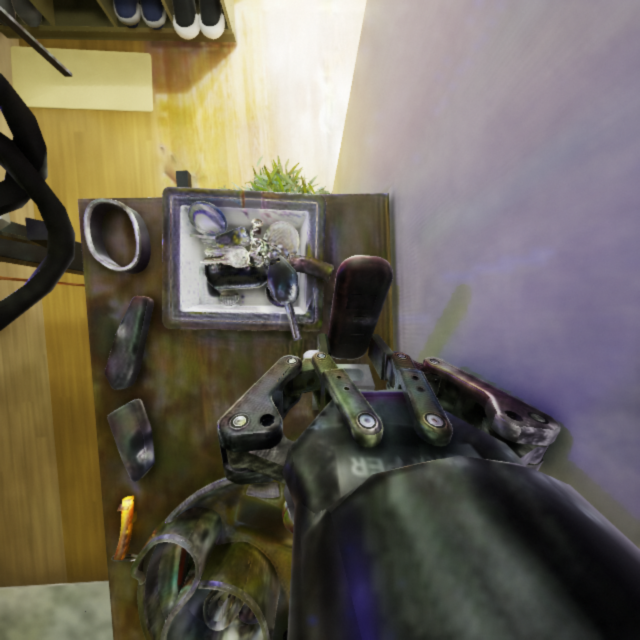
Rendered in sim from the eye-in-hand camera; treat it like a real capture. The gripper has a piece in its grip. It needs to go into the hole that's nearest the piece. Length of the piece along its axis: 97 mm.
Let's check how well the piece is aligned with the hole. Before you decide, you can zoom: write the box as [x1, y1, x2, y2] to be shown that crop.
[230, 200, 470, 440]
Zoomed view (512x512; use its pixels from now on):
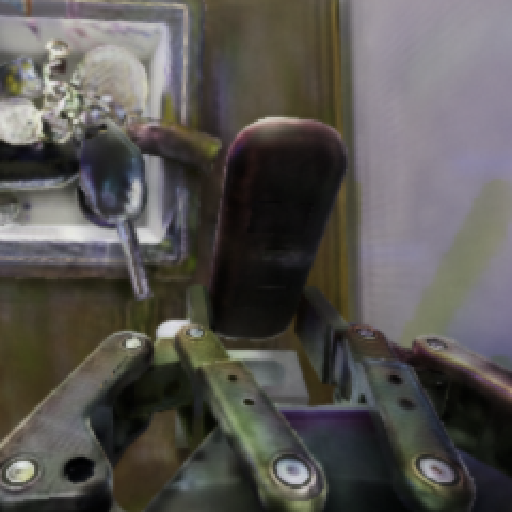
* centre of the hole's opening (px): [244, 371]
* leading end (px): [245, 332]
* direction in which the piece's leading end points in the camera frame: [-0.06, 0.73, 0.68]
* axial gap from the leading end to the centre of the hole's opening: 21.0 mm
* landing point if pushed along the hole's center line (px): [239, 365]
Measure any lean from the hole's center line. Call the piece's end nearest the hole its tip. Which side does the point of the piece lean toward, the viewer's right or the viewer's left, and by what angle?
The viewer's left, 2.3°
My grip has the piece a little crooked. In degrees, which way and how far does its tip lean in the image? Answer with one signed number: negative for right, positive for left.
2.3°
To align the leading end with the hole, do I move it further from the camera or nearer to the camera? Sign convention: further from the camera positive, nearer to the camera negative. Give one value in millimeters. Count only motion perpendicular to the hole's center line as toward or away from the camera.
-3.3
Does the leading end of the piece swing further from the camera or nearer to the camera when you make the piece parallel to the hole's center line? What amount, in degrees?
7.7 deg nearer
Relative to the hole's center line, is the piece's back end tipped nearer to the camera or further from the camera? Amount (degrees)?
7.7 deg nearer
